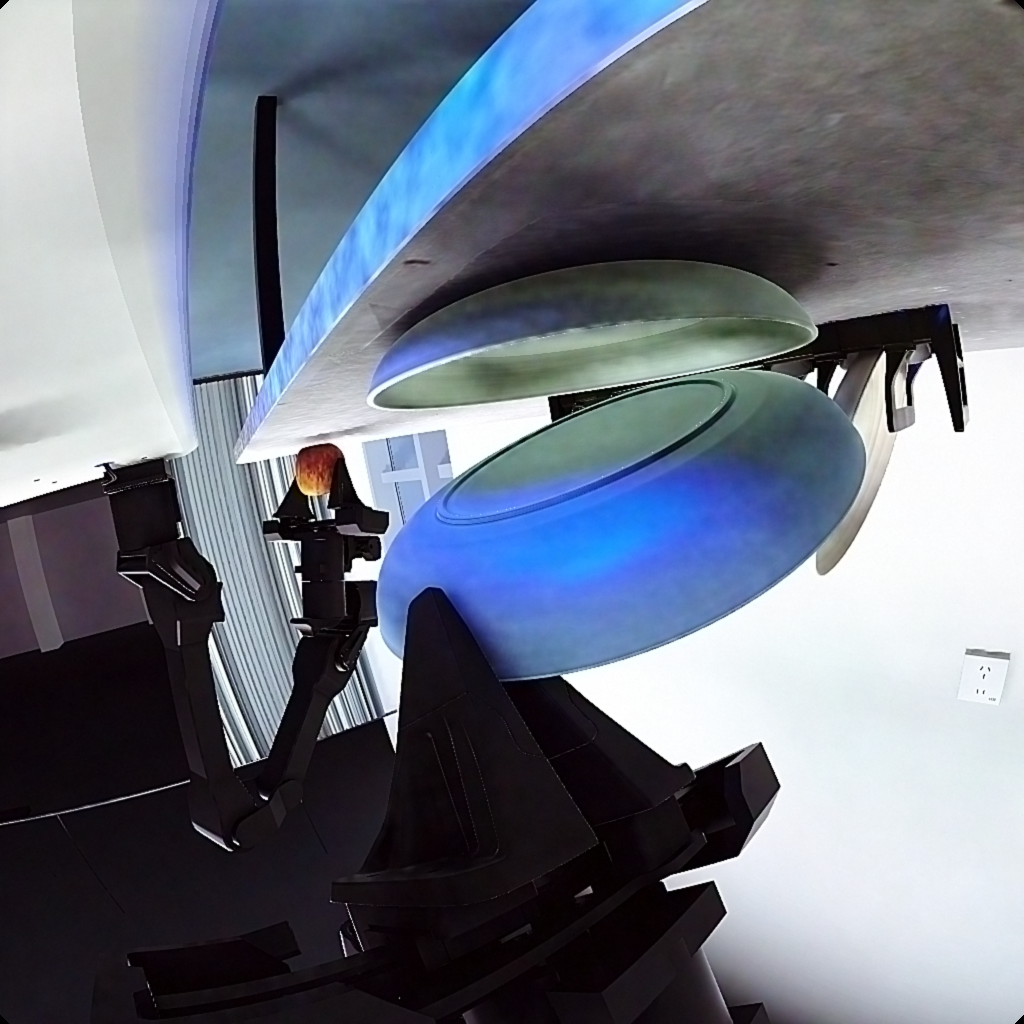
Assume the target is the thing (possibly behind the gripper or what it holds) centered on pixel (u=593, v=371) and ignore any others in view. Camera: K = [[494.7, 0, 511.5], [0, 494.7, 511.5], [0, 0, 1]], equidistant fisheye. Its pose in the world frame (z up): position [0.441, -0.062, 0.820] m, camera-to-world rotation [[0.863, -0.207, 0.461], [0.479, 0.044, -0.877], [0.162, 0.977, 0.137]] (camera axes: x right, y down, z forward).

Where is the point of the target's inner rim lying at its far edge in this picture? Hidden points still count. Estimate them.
x=593, y=389
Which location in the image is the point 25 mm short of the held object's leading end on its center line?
x=604, y=495
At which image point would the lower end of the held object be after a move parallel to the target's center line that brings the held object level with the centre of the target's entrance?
x=568, y=365
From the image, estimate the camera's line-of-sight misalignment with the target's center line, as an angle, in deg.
83.4 degrees
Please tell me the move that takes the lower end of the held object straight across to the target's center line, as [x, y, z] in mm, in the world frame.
[28.3, -19.8, 0.0]
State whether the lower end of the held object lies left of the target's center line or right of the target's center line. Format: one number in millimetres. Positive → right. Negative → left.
-10
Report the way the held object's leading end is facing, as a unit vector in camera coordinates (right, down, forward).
[-0.42, -0.86, -0.28]
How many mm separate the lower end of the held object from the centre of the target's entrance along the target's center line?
28 mm
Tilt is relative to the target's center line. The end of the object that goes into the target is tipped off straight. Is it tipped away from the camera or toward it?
toward
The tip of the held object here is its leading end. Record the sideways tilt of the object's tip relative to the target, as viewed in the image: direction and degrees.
Left, 14.0°
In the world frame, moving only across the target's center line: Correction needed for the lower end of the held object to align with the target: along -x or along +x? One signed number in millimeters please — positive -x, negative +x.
-28
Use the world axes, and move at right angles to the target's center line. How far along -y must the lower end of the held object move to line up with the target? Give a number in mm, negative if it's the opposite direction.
20
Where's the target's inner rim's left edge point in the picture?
x=392, y=409
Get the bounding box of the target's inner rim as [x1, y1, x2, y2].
[372, 318, 811, 409]
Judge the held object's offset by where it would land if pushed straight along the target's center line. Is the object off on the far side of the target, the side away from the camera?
No
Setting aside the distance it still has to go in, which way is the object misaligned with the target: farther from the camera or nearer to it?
Nearer
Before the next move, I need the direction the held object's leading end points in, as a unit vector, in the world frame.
[-0.31, 0.01, -0.95]
